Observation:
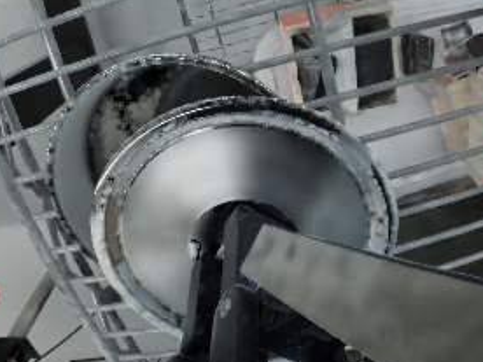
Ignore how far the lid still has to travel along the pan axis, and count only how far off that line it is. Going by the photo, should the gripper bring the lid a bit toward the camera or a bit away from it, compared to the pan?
A bit toward the camera, 3 mm.
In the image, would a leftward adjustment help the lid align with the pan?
Yes
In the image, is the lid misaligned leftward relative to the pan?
No
